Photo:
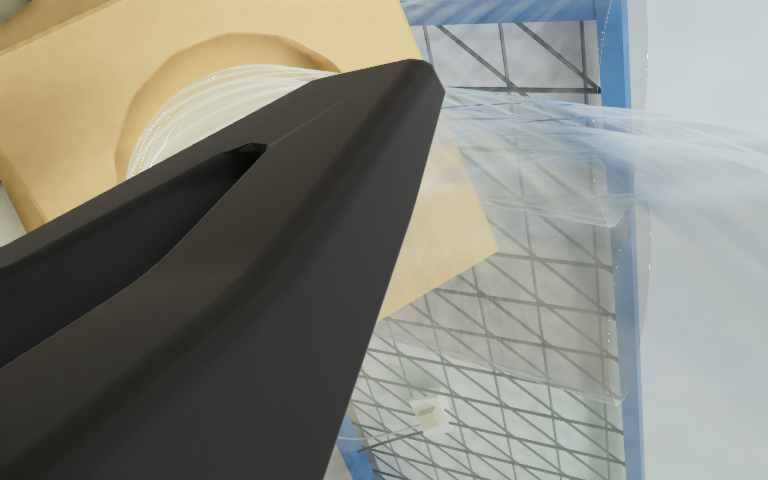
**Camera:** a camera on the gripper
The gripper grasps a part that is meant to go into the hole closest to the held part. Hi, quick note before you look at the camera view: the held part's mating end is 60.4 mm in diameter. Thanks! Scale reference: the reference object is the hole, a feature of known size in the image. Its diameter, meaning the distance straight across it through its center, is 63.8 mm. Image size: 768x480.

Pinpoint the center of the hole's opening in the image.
(253, 168)

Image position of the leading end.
(259, 195)

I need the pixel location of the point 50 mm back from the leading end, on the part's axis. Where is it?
(339, 279)

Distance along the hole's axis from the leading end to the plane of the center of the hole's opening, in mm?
Unclear from nearly end-on: about 4 to 24 mm. A side view would help.

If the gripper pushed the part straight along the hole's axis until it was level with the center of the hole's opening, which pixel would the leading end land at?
(245, 179)

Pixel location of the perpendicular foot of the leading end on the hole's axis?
(269, 182)

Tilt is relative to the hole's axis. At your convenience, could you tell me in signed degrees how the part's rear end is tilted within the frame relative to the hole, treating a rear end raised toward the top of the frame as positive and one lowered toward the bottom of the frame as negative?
-5°

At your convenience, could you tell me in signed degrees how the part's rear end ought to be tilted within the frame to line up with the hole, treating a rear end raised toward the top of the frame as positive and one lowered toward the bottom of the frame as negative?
+5°

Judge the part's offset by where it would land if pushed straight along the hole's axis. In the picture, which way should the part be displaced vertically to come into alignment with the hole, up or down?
Up

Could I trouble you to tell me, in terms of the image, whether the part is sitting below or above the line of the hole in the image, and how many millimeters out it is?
Below, 2.8 mm

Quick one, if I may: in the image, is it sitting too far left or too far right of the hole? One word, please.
left

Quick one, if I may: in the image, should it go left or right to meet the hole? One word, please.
right

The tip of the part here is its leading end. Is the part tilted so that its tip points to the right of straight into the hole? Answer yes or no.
no

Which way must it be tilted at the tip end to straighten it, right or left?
right
